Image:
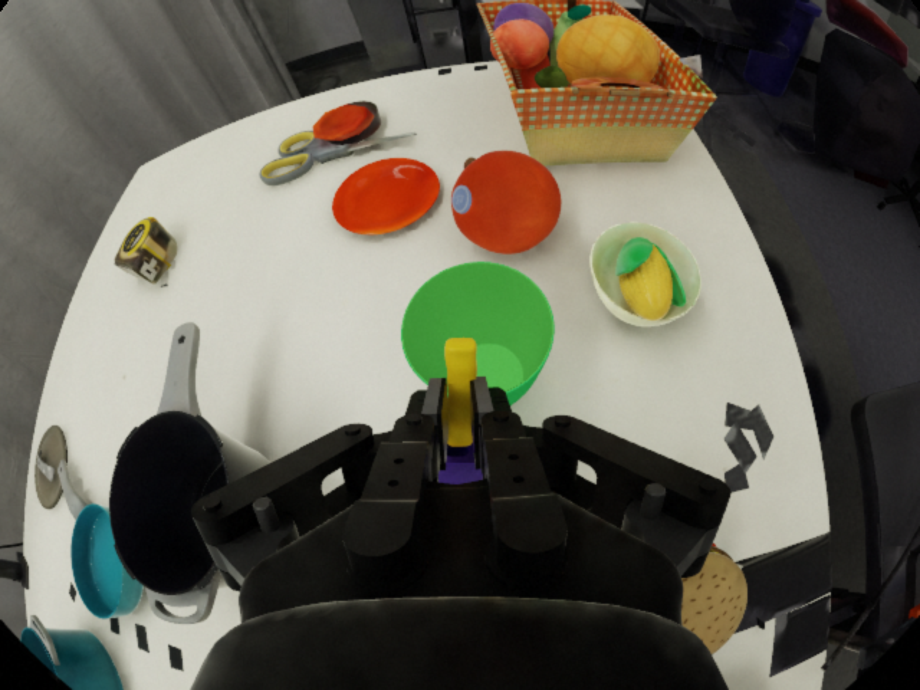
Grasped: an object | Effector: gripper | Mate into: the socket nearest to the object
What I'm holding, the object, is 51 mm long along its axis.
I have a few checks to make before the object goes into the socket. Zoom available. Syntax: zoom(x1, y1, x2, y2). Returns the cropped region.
zoom(400, 340, 550, 490)
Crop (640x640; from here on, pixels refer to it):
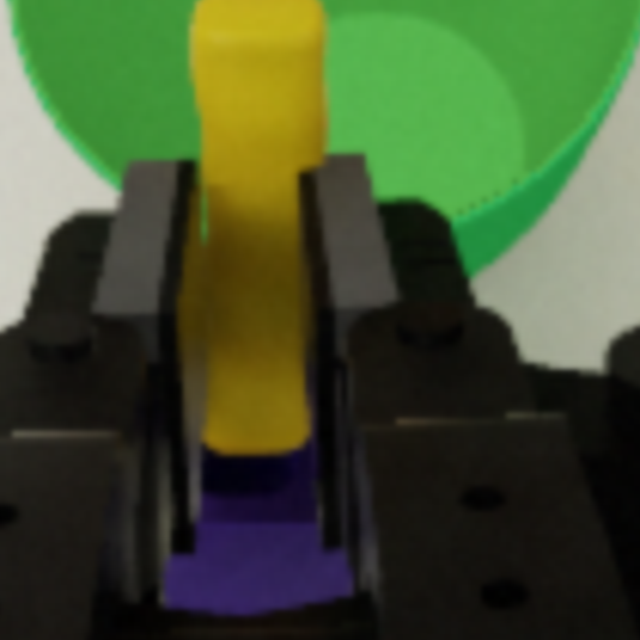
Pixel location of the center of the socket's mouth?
(233, 457)
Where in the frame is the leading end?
(255, 429)
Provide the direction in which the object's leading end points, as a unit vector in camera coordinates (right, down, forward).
[0.00, 0.87, 0.50]
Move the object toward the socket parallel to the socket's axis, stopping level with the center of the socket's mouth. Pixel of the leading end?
(255, 446)
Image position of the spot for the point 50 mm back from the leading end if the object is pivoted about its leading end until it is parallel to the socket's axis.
(253, 45)
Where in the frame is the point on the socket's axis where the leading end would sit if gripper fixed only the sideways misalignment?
(232, 440)
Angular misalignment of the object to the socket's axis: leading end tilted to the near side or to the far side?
Near side
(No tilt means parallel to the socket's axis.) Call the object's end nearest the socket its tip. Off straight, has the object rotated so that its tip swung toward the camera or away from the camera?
Toward the camera
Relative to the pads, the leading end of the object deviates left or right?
Left
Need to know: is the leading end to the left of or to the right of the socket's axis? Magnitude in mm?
Right, 2.4 mm
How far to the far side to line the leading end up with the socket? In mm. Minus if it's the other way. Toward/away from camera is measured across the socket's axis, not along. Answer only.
-1.6
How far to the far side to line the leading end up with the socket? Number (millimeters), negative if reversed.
-1.6
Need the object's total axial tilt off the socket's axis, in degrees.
4.3 degrees
